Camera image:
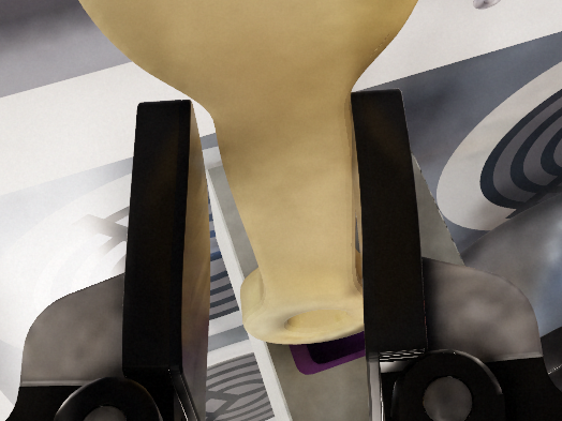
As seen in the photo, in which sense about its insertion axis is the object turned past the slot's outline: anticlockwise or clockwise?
clockwise

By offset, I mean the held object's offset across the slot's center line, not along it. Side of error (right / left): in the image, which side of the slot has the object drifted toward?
Left

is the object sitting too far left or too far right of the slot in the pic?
too far left

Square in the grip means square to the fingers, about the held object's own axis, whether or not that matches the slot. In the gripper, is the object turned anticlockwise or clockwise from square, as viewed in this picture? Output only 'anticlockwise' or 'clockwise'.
anticlockwise

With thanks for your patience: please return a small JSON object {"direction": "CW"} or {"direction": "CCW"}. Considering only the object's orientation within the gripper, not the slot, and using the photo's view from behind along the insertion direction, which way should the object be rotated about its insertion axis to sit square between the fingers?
{"direction": "CW"}

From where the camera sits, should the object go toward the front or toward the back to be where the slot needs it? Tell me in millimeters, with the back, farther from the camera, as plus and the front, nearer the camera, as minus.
+3 mm

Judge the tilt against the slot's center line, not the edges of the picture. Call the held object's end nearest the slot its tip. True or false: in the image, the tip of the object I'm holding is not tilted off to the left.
True

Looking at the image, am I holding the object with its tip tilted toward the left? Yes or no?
No
